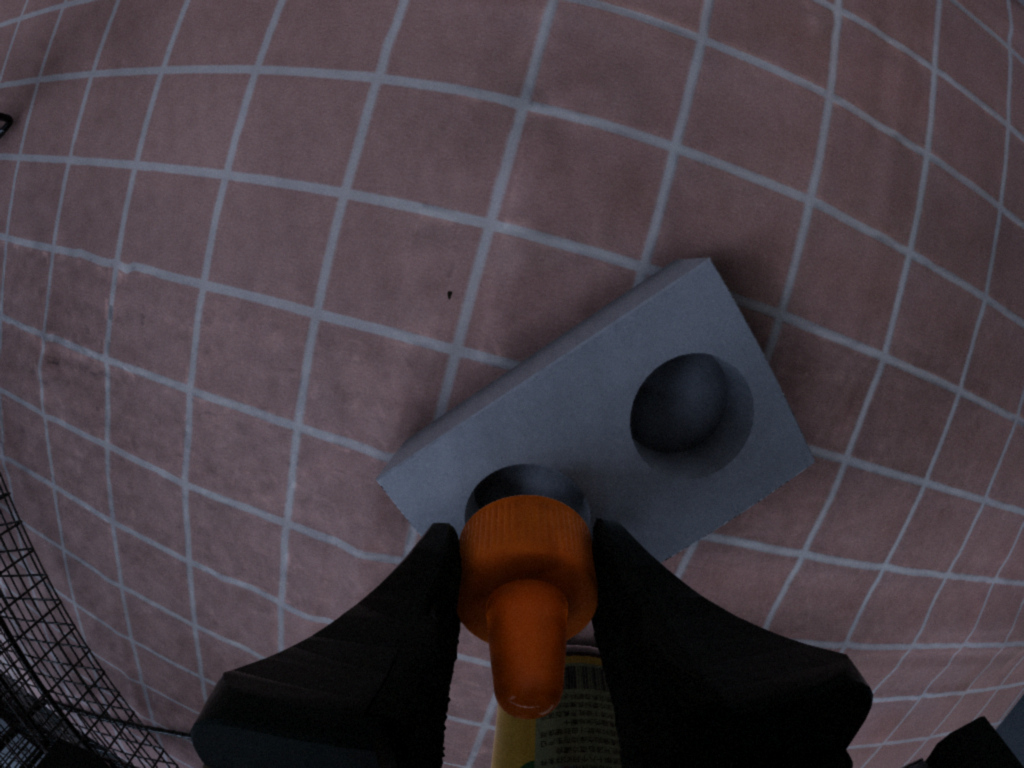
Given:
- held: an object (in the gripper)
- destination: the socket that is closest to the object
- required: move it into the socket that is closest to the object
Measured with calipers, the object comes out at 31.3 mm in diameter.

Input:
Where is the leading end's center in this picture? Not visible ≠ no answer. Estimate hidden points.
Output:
(525,549)
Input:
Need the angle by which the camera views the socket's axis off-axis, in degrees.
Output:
28
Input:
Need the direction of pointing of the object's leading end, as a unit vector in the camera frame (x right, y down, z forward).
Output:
[0.00, -0.34, 0.94]
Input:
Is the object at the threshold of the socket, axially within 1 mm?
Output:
No
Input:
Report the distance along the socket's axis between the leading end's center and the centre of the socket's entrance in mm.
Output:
14.0 mm
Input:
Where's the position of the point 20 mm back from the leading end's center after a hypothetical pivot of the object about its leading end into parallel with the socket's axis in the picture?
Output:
(522,599)
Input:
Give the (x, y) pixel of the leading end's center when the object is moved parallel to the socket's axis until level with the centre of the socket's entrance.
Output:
(527,521)
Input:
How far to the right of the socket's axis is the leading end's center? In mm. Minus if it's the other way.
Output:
0.0
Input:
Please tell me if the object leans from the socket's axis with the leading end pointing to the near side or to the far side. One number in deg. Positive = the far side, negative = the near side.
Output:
-7
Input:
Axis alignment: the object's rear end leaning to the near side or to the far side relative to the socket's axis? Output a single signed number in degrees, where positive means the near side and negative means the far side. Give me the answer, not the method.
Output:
-7
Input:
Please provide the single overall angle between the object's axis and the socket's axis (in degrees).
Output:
8
